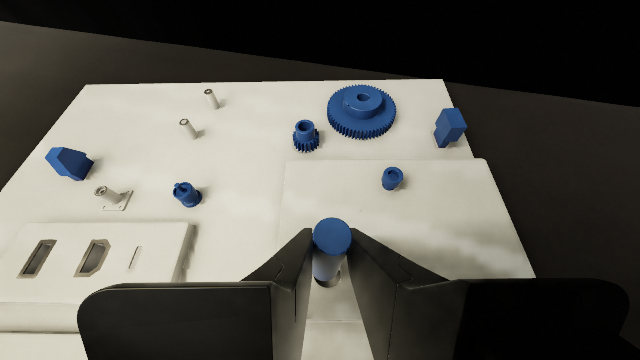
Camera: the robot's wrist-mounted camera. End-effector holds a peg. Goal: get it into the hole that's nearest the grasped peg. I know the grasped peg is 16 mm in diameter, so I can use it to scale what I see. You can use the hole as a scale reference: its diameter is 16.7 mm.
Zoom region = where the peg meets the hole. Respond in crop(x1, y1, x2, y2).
crop(260, 200, 360, 300)
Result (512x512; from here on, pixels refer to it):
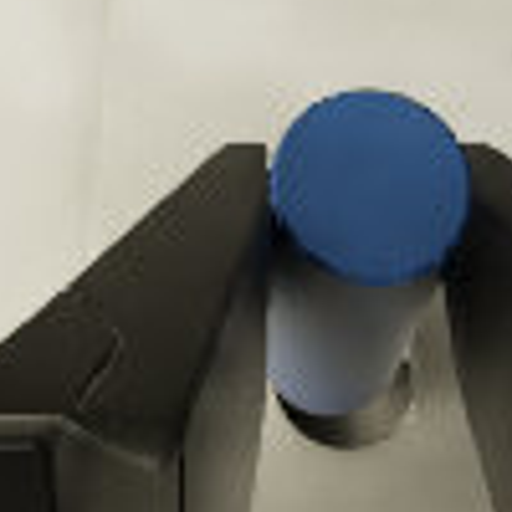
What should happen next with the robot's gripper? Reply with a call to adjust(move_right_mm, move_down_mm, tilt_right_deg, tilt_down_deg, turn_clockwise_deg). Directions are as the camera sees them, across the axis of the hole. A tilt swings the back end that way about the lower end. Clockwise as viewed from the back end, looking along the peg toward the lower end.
adjust(1.8, 2.1, -5, 3, 0)
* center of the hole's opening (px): (345, 368)
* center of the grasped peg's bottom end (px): (329, 340)
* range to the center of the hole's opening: 14.7 cm
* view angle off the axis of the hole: 9.2°
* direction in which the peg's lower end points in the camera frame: [-0.05, 0.56, 0.83]
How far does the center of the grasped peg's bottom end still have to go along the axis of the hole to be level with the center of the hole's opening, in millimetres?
Hard to tell when looking along the axis: about 0 to 10 mm. A look from the side would help.
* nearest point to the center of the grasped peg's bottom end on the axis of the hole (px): (345, 360)
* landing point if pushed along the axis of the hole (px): (329, 349)
